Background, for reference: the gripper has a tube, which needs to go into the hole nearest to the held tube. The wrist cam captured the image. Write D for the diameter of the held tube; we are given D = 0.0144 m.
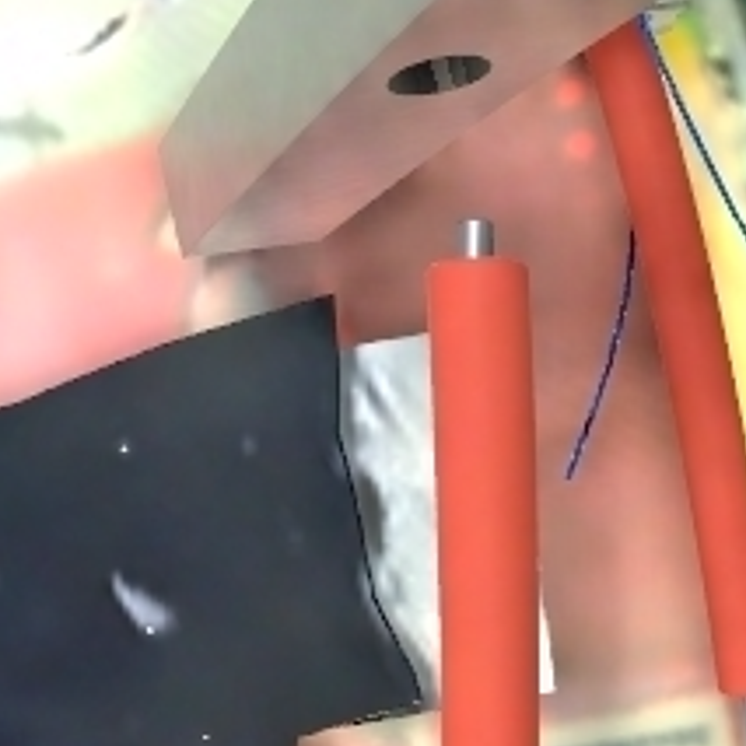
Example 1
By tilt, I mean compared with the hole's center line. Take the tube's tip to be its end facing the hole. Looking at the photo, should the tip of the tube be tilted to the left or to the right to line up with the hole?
To the left.
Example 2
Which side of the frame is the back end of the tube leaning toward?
Left
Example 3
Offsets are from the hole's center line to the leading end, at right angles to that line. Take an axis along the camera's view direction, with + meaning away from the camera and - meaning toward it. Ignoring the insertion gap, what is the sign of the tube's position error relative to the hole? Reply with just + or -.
+
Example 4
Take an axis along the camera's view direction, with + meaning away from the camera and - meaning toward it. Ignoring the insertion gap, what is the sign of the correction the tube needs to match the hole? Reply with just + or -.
-
